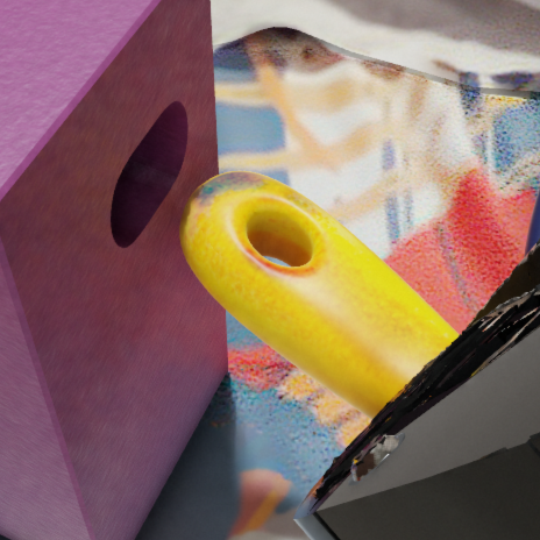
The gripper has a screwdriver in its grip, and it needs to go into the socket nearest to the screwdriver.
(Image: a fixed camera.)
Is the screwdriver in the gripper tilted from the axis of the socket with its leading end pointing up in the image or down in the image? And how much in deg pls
17° up
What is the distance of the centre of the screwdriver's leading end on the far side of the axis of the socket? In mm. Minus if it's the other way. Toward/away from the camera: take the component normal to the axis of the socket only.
14
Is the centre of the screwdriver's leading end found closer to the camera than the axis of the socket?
no
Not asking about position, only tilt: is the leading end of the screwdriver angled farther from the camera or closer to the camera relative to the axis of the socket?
farther
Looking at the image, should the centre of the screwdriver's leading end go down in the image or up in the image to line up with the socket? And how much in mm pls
0 mm
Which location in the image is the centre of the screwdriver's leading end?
(194, 193)
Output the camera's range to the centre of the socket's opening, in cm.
14.4 cm
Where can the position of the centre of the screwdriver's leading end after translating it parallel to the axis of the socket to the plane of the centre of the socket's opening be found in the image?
(182, 189)
